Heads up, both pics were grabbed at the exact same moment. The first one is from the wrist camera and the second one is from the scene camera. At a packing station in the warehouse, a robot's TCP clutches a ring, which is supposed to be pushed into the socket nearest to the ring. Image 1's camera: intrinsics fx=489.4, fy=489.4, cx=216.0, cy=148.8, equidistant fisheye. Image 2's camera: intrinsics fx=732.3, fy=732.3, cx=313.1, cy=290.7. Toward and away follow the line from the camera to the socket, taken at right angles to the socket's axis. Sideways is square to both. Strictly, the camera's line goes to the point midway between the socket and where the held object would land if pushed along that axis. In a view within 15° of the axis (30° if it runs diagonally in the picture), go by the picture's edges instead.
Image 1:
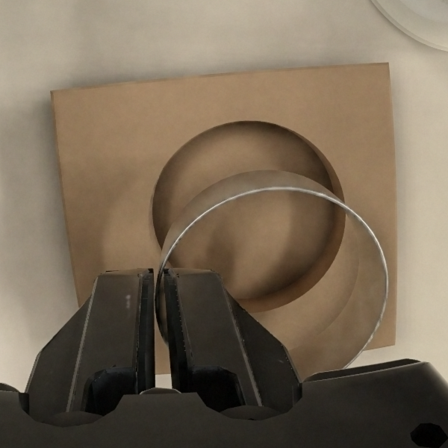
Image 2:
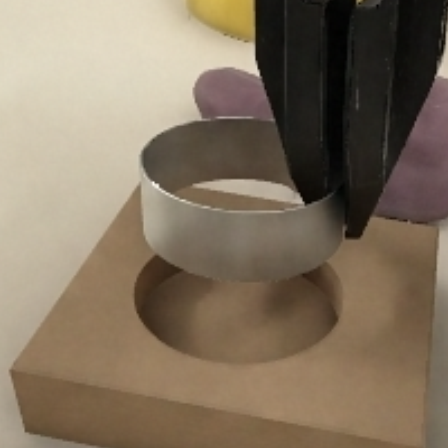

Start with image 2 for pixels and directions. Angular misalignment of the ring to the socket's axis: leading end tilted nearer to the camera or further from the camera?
nearer

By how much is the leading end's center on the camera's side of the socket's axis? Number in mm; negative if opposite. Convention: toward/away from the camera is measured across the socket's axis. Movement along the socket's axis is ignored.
-9.1

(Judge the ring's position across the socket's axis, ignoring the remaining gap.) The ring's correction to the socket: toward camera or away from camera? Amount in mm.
Toward camera, 9.1 mm.
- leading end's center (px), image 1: [263, 270]
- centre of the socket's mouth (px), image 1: [248, 221]
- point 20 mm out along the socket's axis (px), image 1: [258, 243]
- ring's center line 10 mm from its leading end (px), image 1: [270, 288]
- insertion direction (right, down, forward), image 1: [-0.03, -0.08, 1.00]
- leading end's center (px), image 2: [244, 225]
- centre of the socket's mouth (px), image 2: [240, 289]
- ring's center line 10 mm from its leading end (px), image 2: [245, 188]
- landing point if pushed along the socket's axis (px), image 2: [243, 266]
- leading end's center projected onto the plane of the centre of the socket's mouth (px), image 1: [257, 254]
